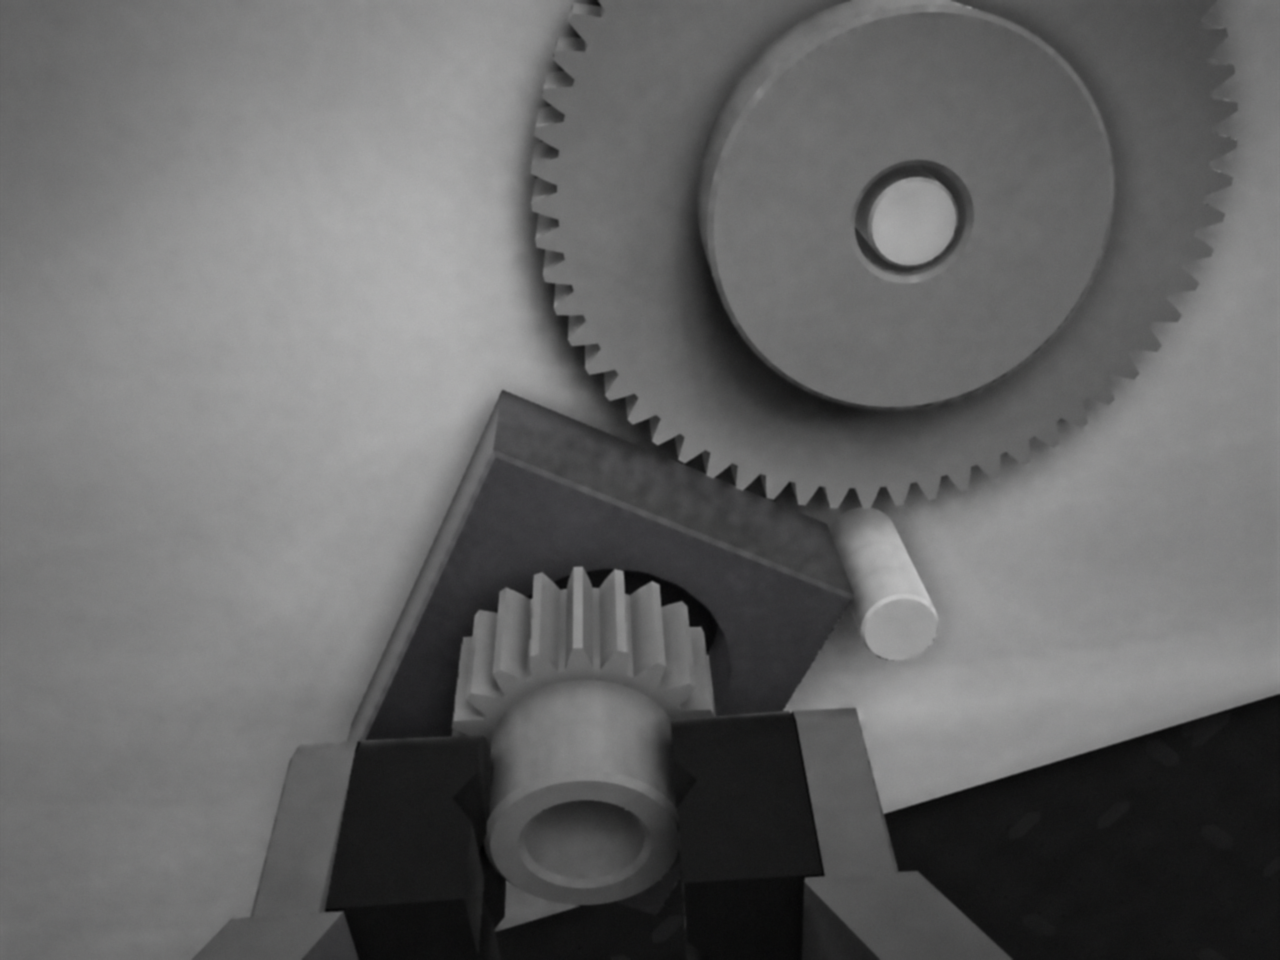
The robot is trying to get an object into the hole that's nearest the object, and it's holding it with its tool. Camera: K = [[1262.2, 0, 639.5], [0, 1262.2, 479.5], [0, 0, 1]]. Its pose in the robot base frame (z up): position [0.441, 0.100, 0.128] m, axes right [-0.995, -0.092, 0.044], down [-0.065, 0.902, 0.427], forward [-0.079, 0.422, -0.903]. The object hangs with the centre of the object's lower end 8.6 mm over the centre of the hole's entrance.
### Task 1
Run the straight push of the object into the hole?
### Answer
Not yet. Swing the object's rear end 9° to the near side, pivoting on its leading end. Shift the object 2.4 mm right and 7.2 mm to the far side. Then push it straight in.
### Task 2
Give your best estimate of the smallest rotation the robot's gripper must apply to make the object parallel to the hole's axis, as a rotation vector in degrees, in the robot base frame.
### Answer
[9, 0, 0]
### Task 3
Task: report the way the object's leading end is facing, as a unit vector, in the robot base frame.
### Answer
[0.01, -0.16, -0.99]
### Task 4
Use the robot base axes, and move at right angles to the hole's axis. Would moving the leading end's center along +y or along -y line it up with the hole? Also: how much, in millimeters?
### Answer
6.9 mm +y
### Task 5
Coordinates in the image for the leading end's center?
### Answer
[584, 663]
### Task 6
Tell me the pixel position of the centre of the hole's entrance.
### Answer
[610, 675]
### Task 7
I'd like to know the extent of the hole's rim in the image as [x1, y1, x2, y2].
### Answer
[487, 569, 730, 773]
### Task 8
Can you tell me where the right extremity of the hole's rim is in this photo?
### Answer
[731, 671]
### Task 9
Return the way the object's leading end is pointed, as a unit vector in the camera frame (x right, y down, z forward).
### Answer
[-0.04, -0.57, 0.82]
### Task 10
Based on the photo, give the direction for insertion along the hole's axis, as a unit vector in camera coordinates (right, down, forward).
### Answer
[-0.04, -0.43, 0.90]
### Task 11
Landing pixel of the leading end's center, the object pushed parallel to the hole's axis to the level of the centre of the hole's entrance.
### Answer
[584, 614]
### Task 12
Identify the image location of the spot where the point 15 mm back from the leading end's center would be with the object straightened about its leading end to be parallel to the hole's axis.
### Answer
[585, 768]
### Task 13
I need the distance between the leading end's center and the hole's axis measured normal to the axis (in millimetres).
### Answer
7.6
